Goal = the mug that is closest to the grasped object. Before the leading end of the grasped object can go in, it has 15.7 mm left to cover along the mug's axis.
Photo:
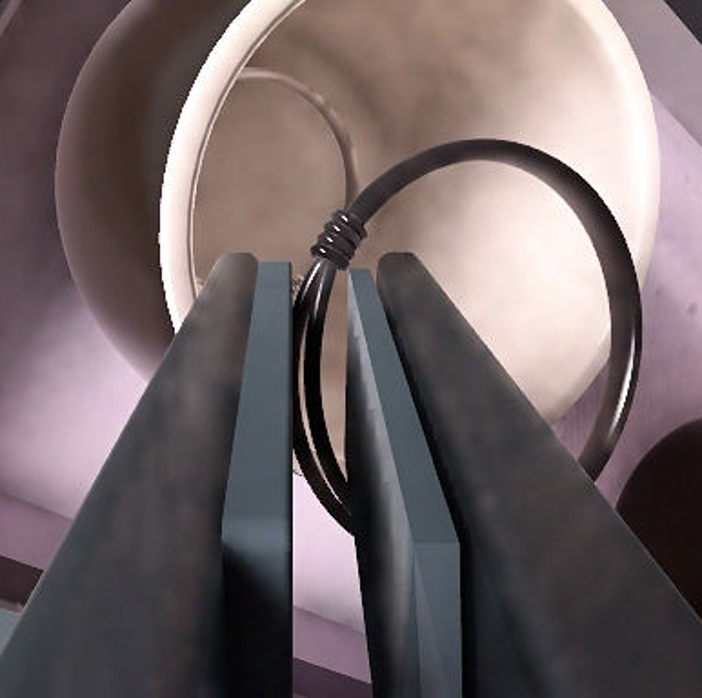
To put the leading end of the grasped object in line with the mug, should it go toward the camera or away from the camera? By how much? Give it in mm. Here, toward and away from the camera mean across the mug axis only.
2 mm away
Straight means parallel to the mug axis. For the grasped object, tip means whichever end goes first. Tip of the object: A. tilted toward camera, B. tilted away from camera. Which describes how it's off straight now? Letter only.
A
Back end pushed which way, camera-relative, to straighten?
Toward the camera.
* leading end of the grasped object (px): (465, 360)
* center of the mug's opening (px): (444, 234)
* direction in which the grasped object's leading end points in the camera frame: [-0.46, -0.12, 0.88]
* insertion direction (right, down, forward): [-0.38, -0.27, 0.89]
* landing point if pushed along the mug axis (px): (396, 325)
